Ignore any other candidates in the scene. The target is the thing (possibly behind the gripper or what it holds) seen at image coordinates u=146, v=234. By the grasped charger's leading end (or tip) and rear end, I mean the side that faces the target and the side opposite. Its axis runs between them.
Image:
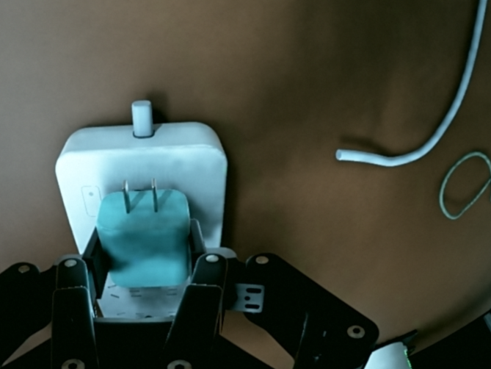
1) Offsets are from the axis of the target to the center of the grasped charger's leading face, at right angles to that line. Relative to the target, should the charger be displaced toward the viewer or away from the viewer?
Away from the viewer
